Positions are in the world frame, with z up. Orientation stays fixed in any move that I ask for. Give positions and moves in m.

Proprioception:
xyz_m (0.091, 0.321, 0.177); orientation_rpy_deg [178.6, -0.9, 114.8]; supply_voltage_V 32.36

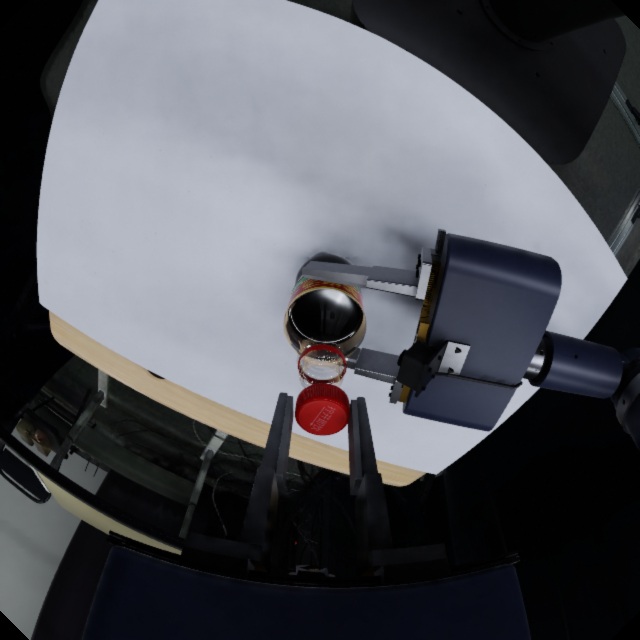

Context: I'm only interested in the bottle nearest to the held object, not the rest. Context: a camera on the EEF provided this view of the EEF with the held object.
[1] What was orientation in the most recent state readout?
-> [178.6, -0.9, 114.8]

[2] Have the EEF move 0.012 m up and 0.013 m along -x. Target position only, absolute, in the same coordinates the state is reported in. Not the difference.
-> (0.078, 0.321, 0.189)
